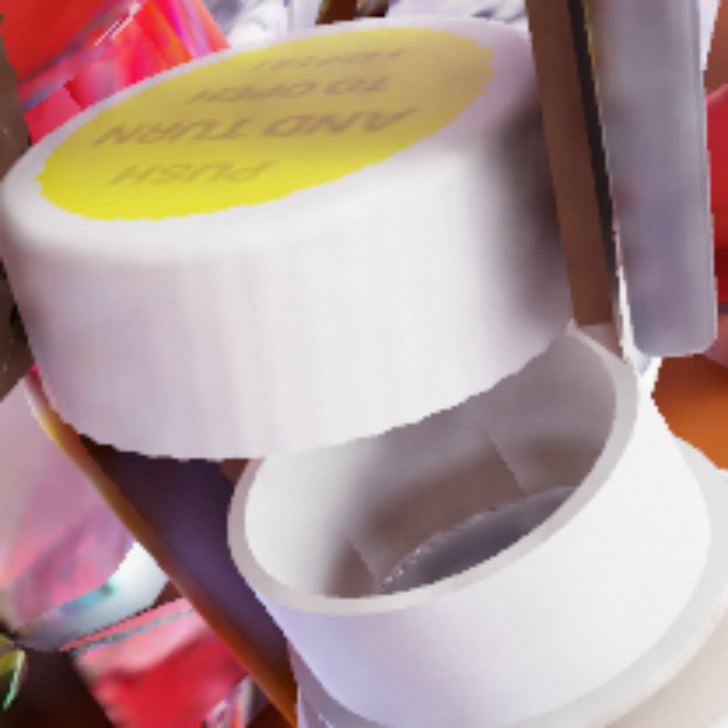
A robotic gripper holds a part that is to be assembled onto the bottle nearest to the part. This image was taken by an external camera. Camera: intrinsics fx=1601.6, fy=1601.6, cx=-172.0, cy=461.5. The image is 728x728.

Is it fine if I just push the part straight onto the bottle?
Not yet. Swing the part's back end 17 degrees left and 3 degrees to the near side, pivoting on its bottom. Shift the part 2 mm right and 1 mm to the near side. Then slide it straight on.

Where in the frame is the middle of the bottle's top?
(418, 454)

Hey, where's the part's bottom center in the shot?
(301, 314)

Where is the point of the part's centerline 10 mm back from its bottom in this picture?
(270, 186)

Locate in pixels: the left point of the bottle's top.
(231, 559)

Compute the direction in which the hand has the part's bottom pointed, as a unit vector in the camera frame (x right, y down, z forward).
[0.34, 0.84, 0.43]

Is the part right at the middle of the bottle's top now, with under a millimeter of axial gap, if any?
no

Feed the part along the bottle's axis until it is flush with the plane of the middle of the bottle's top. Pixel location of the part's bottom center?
(394, 459)

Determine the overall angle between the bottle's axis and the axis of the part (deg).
17
